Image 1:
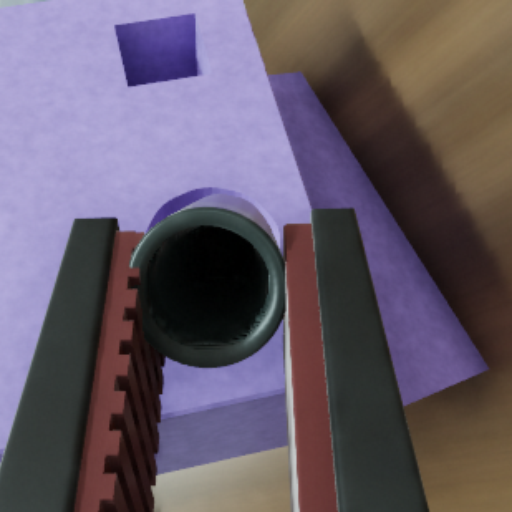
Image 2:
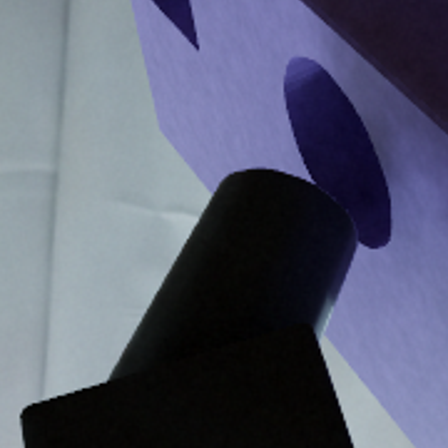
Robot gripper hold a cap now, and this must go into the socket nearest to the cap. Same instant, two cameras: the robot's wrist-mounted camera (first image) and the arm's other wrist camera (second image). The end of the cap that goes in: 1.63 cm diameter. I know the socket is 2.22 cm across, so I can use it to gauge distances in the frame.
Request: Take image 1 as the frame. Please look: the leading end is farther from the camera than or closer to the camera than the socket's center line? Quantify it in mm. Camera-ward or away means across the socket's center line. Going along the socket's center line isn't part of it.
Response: Closer, 5 mm
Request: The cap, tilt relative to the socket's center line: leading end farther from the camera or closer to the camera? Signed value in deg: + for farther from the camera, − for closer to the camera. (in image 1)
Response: 38
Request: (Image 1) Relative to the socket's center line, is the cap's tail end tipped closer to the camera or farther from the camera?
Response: Closer
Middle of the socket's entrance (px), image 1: (212, 243)
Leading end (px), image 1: (222, 244)
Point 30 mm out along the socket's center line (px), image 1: (211, 122)
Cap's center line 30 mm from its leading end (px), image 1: (210, 277)
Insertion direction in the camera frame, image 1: [-0.02, 0.46, 0.89]
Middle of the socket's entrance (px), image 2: (335, 153)
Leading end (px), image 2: (289, 212)
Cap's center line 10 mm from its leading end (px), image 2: (249, 296)
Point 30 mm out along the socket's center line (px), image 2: (65, 278)
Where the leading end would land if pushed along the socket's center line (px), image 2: (361, 178)
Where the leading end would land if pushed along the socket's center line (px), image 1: (222, 271)
